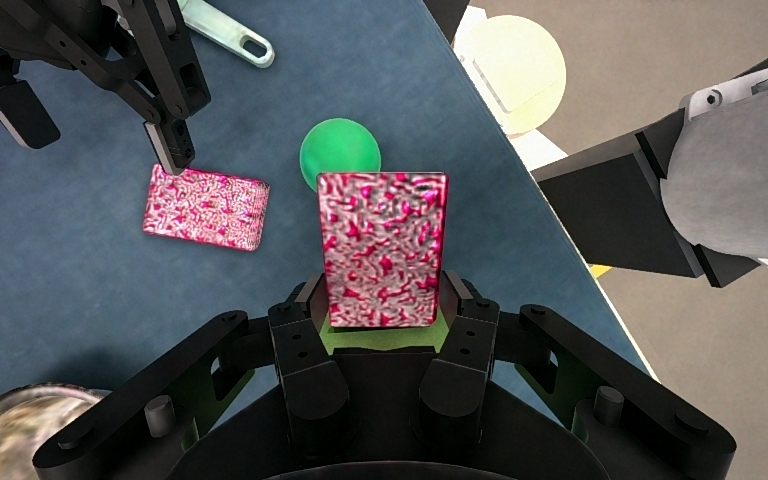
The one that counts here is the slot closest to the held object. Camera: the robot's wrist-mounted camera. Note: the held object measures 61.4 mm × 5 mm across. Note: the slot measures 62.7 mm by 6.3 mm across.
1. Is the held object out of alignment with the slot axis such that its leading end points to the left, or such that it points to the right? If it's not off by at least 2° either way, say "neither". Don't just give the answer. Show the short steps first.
Leading end at [384, 325]
50 mm back along its center line: [383, 248]
If it were straight, that would be at [382, 252]
The difference has a component of 1.9 px to the right
At about 1.99 px/mm, that's 1.9 / 1.99 = 1.0 mm
Its back end leans asin(1.0 / 50) = 1° that way, so its leading end points to the left
=> neither
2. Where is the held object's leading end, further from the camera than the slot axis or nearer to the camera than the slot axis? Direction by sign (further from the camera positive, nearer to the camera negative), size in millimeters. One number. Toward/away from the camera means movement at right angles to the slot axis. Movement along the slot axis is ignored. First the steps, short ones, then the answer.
Leading end at [384, 325], slot at [380, 325]
Gap along the axis ≈ 2.5 mm
Pushed straight in, it lands at [384, 328]
Its miss has a component of 2.9 px nearer to the camera
Scale that way ≈ 1.28 px/mm
Offset = 2.9 / 1.28 = 2.3 mm
=> -2.3
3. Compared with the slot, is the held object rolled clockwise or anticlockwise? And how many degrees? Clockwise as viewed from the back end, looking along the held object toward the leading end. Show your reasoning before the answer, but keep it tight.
Across its leading end, its midline runs from [333, 326] to [434, 325]
Matched to the slot, that would run from [333, 328] to [433, 323]
So it's rolled about 3° clockwise
=> Clockwise, 3°
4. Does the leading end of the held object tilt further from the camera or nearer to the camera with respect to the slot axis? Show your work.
If it were straight, the held object would be seen about 44° from end-on
It's seen about 49° from end-on
Its back end leans 49 - 44 = 5° further from the camera, so its leading end points nearer to the camera
=> Nearer
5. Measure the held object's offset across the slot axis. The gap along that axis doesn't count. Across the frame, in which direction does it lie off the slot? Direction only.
right
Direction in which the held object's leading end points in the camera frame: [0.00, 0.91, 0.42]
